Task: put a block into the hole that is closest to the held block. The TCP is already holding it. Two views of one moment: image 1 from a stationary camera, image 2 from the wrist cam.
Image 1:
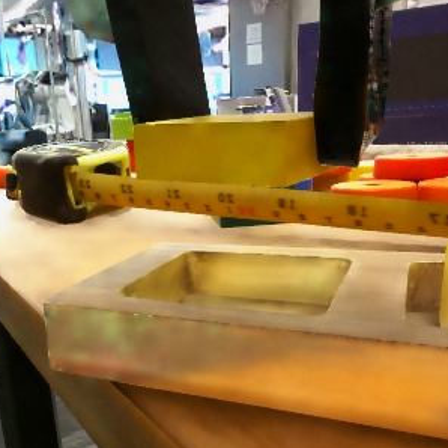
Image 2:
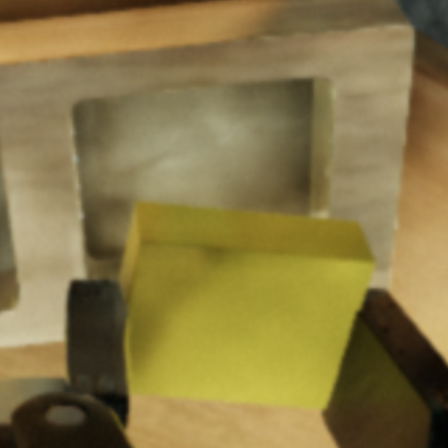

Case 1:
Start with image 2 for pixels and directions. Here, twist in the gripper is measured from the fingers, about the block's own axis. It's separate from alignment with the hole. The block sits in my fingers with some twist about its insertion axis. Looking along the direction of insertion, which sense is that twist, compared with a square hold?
Clockwise
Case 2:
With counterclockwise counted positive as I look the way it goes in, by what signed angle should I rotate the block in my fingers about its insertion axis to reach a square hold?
4°
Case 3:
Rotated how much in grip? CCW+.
-4°
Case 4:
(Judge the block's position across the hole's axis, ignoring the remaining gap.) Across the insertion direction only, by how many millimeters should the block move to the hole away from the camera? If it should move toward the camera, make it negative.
-2.4 mm
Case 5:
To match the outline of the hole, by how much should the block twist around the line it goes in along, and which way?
Anticlockwise, 12°.
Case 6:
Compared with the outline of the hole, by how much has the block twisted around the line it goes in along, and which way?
Clockwise, 12°.
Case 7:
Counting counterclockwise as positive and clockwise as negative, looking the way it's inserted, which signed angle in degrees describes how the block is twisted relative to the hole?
-12°
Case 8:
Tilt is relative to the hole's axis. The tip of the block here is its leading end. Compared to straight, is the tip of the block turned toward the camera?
No
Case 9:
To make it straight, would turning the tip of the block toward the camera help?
Yes
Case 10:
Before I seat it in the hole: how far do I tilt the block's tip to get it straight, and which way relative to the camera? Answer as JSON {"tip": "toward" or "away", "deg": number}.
{"tip": "toward", "deg": 2}
